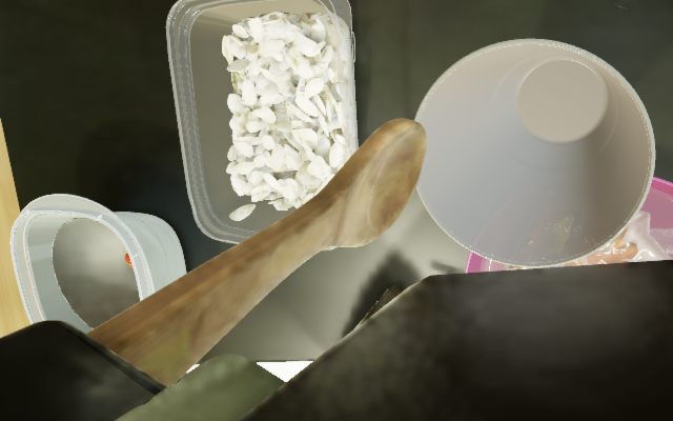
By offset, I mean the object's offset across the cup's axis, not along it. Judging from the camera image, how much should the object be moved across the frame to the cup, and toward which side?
43.6 mm toward the right

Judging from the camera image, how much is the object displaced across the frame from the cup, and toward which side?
43.6 mm toward the left

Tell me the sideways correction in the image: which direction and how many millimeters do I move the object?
Right, 43.6 mm

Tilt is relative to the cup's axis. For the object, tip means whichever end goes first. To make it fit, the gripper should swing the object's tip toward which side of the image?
Right

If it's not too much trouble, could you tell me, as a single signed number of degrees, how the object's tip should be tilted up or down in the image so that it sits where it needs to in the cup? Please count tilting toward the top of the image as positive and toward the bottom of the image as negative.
+3°

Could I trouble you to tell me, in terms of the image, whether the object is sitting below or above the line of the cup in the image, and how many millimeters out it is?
Below, 4.8 mm

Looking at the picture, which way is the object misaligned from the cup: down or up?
Down

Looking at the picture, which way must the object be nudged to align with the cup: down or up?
Up
